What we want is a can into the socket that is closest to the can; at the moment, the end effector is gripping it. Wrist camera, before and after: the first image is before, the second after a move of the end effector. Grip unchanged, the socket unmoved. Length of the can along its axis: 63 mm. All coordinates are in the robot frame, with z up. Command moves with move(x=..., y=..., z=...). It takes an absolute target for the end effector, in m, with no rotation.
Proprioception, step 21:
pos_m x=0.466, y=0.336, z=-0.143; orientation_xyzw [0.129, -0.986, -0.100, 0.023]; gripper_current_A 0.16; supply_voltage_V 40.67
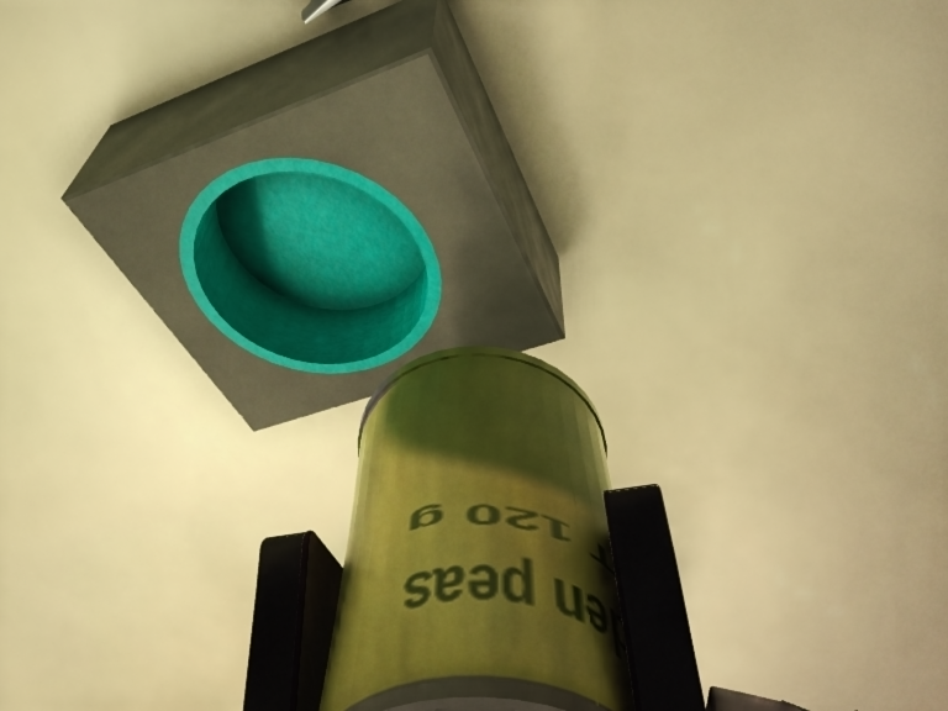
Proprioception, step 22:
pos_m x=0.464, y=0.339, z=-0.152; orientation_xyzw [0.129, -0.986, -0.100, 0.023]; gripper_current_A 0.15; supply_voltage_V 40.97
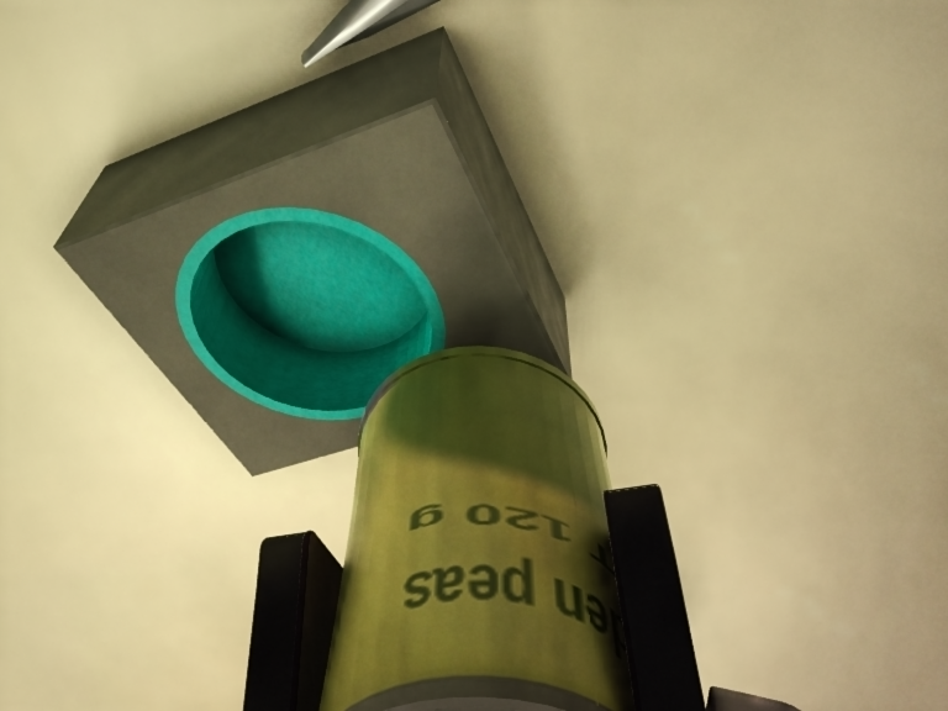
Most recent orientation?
[0.129, -0.986, -0.100, 0.023]

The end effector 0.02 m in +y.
move(x=0.464, y=0.359, z=-0.152)
